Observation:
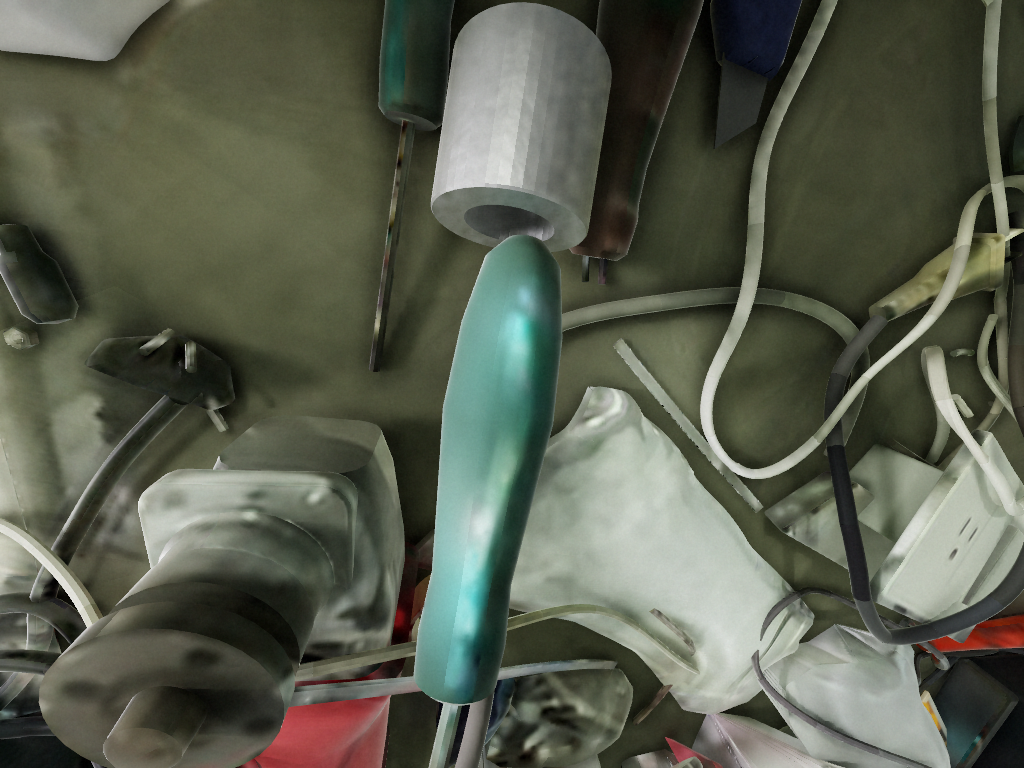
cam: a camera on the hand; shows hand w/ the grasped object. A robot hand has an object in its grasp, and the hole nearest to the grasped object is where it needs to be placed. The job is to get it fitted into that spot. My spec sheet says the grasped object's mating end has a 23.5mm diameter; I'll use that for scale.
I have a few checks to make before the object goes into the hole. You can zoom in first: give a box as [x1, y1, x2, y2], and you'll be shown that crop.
[310, 200, 700, 590]
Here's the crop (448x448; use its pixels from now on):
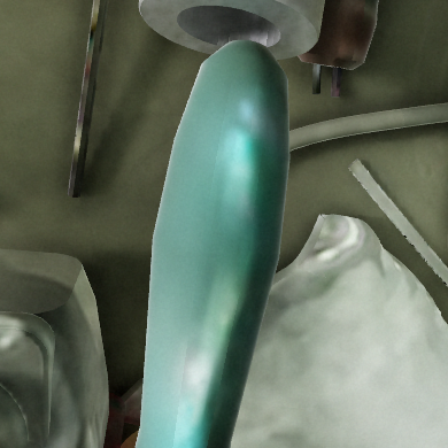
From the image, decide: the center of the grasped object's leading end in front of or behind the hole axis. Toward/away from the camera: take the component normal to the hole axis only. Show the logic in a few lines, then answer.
Leading end at (250,48), hole at (228,29)
Gap along the axis ≈ 1.4 mm
Pushed straight in, it lands at (251,43)
Its miss has a component of 9.3 px away from the viewer
Scale that way ≈ 1.55 px/mm
Offset = 9.3 / 1.55 = 6.0 mm
Answer: Behind
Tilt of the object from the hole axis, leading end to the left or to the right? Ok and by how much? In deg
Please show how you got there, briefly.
Leading end at (250,48)
50 mm back along its center line: (213,249)
If it were straight, that would be at (219,250)
The difference has a component of 7.0 px to the left
At about 4.21 px/mm, that's 7.0 / 4.21 = 1.7 mm
Its back end leans asin(1.7 / 50) = 2° that way, so its leading end points to the right
Answer: Right, 2°
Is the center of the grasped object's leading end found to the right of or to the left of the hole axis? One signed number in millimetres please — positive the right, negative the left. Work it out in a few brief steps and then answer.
Leading end at (250,48), hole at (228,29)
Gap along the axis ≈ 1.4 mm
Pushed straight in, it lands at (251,43)
Its miss has a component of 24.4 px to the right
Scale that way ≈ 4.21 px/mm
Offset = 24.4 / 4.21 = 5.8 mm
Answer: 5.8
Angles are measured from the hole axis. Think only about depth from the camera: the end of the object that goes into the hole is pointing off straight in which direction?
Away from the camera
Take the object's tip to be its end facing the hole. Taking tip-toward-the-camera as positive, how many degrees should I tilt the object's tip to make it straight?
10 degrees
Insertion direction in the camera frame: [0.15, -0.99, -0.02]
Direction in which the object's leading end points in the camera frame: [0.18, -0.97, 0.16]
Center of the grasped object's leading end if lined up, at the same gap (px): (227,35)
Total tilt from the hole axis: 10°
